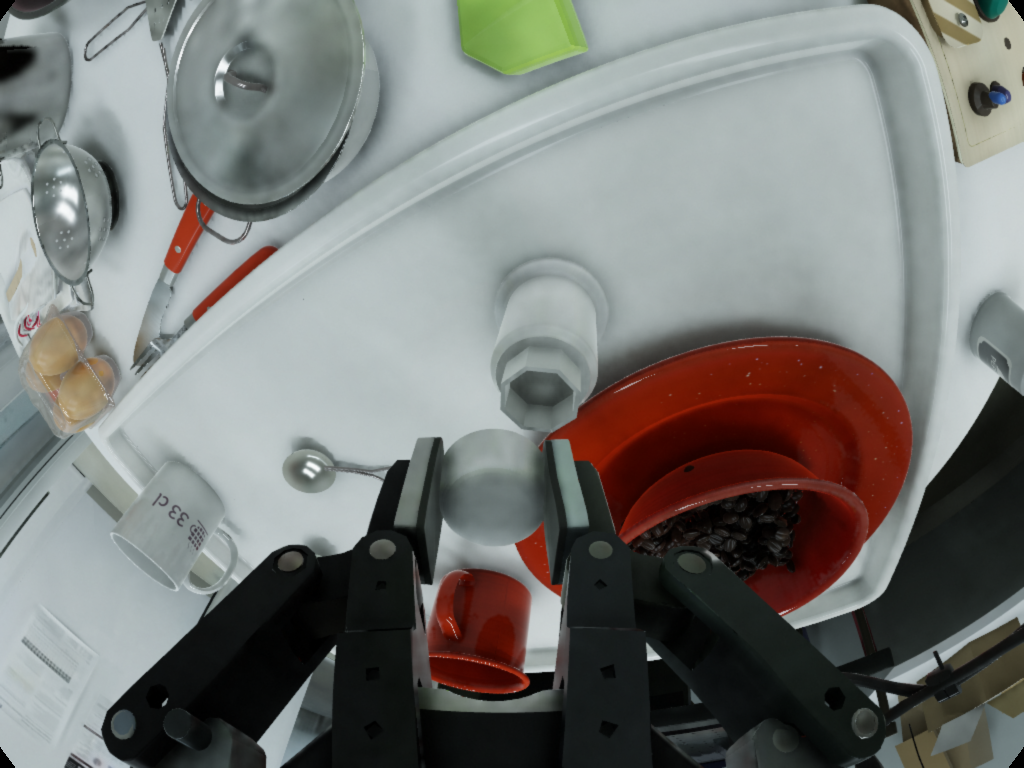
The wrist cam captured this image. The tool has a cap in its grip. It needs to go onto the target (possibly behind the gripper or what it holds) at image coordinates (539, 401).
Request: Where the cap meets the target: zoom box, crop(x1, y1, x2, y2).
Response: crop(390, 320, 630, 560)
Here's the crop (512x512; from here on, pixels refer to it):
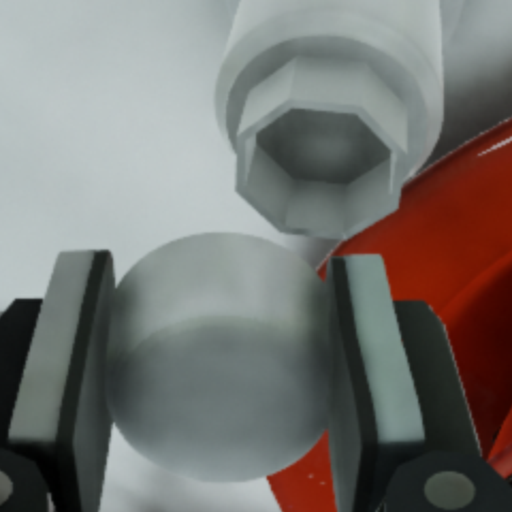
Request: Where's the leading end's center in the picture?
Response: [221, 334]
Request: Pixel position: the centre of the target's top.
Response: [319, 173]
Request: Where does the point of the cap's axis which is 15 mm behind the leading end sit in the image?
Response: [221, 400]
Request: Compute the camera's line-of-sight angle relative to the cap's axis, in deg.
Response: 33.6°
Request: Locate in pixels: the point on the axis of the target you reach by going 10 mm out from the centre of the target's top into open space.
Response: [313, 216]
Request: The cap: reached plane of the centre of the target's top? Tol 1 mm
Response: no
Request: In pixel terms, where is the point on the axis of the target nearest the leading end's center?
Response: [304, 275]
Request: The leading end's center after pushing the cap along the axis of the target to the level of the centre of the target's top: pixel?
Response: [245, 233]
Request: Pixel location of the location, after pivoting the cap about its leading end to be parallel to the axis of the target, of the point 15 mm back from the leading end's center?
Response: [202, 419]
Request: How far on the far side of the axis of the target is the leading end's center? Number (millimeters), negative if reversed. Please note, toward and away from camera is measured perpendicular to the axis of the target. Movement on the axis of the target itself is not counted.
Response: 14.0
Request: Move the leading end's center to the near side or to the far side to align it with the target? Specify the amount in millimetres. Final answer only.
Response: near side, 14.0 mm
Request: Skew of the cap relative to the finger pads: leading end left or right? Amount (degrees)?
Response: left, 0.1°
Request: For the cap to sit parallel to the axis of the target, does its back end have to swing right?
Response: no
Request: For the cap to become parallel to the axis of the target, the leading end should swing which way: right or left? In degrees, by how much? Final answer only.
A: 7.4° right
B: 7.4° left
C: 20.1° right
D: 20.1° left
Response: A
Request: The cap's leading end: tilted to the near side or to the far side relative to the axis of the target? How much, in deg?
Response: far side, 14.4°
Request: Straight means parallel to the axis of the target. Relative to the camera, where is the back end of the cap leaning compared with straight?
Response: Toward the camera
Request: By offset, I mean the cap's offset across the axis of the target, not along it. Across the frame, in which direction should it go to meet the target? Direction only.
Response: right
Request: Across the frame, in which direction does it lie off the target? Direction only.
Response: left
